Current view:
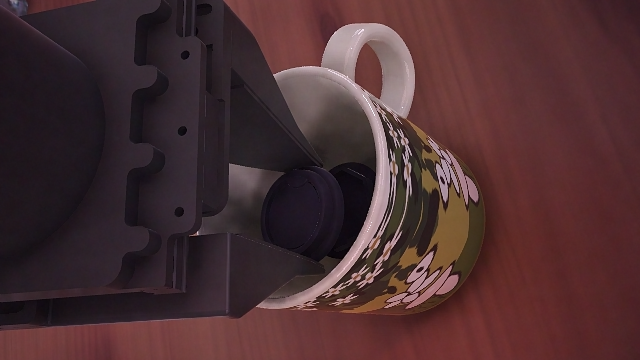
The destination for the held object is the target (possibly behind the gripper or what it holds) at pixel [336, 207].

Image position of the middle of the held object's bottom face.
[305, 216]
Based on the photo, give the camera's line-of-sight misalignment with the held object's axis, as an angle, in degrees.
45°
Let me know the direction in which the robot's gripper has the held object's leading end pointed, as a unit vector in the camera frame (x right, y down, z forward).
[0.67, 0.21, 0.72]
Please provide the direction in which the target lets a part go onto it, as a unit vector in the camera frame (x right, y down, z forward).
[0.62, 0.23, 0.75]
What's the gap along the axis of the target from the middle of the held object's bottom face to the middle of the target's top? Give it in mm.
10.0 mm
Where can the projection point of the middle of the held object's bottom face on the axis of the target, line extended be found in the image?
[319, 201]
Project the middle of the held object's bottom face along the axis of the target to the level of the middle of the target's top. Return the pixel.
[322, 222]
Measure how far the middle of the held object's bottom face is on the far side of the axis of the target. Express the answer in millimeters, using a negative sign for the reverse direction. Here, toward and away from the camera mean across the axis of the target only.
4.2
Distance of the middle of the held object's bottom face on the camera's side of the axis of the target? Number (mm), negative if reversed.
-4.2
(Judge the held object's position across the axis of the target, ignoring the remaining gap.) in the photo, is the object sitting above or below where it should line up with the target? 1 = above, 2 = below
2
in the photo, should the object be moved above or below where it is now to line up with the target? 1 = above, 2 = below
1
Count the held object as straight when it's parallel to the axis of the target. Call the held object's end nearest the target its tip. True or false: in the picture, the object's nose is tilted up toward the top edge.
True
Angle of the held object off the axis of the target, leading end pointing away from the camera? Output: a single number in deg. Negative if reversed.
-3
